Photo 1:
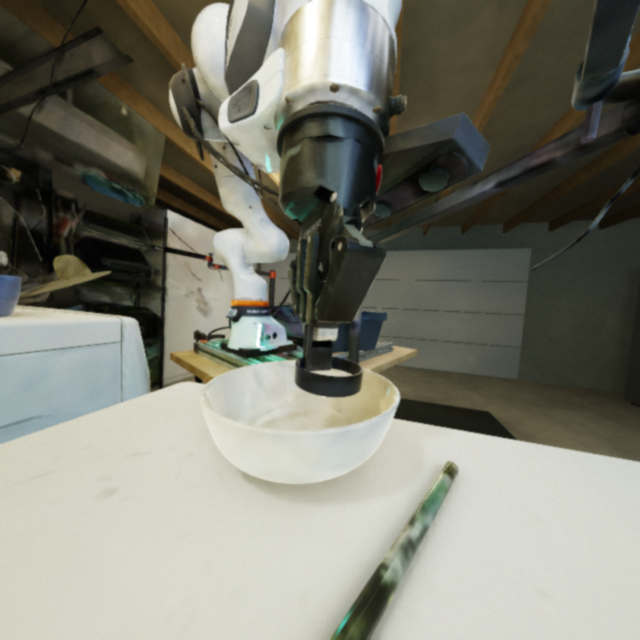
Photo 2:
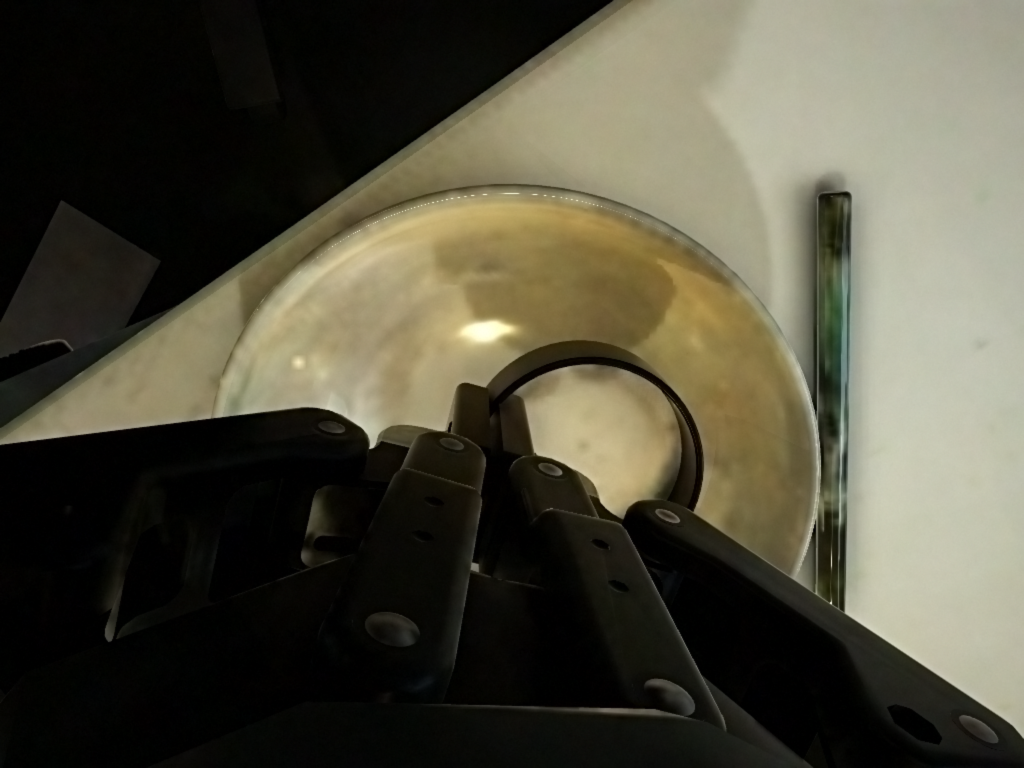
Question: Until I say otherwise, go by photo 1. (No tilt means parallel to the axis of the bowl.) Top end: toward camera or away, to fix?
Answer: away
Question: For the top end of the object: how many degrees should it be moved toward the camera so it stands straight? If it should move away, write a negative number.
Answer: -2.4°
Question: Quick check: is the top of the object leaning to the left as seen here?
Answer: No.
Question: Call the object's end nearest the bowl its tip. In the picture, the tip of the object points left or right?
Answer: left
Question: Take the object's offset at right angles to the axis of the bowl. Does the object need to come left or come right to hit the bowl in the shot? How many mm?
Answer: Left, 19.3 mm
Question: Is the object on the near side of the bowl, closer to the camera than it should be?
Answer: Yes
